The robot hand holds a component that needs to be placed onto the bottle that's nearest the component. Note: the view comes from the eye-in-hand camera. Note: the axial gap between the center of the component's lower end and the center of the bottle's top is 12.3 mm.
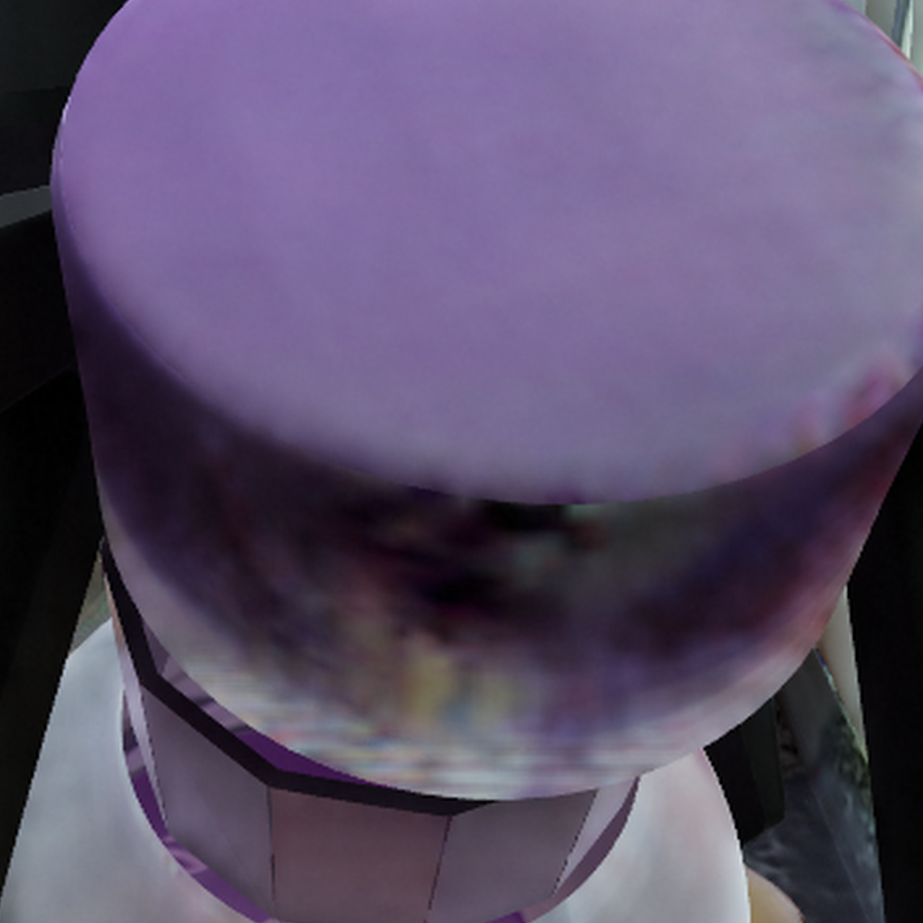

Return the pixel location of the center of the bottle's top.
(406, 546)
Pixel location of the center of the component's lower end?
(484, 440)
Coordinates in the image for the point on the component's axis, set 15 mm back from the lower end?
(505, 282)
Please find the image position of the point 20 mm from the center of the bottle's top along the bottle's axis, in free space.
(429, 345)
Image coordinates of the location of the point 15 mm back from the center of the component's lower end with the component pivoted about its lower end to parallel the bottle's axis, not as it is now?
(514, 262)
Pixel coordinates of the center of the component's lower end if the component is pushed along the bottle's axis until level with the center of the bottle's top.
(465, 554)
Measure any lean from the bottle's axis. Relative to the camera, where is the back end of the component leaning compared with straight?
Toward the camera
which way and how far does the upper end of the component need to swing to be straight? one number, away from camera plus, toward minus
+7°
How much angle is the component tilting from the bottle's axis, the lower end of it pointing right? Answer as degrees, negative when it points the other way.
1
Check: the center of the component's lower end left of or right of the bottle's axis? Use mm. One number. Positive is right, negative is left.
4
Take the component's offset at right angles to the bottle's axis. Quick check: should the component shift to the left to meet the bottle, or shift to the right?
It should shift to the left.
